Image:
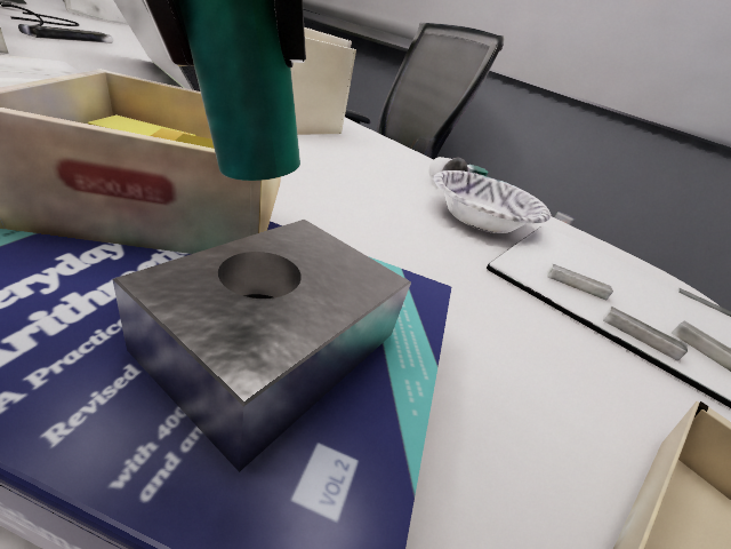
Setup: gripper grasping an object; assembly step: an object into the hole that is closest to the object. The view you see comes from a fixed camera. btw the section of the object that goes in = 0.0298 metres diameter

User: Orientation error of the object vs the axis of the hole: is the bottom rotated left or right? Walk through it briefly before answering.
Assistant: Bottom at [261, 166]
30 mm back along its center line: [245, 76]
If it were straight, that would be at [267, 79]
The difference has a component of 22.1 px left
At about 3.23 px/mm, that's 22.1 / 3.23 = 6.8 mm
Its tail end leans asin(6.8 / 30) = 13° that way, so its bottom points right
Final answer: Right

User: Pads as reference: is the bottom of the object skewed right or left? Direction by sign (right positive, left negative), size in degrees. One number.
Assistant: 1

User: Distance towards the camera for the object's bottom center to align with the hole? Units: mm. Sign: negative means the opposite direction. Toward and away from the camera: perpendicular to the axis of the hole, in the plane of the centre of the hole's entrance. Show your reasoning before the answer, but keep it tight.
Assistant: Bottom at [261, 166], hole at [261, 273]
Gap along the axis ≈ 37.3 mm
Pushed straight in, it lands at [255, 249]
Its miss has a component of 22.7 px away from the camera
Scale that way ≈ 1.32 px/mm
Offset = 22.7 / 1.32 = 17.2 mm
Final answer: 17.2

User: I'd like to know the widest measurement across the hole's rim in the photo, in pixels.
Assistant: 83

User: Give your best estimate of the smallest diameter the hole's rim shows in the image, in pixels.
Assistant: 47

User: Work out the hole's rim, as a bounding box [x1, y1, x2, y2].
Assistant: [217, 251, 301, 298]

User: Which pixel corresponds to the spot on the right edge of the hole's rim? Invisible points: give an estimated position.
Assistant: [301, 276]

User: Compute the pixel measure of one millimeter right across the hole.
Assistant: 2.6

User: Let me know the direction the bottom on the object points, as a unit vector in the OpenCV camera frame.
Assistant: [0.00, 0.81, 0.59]
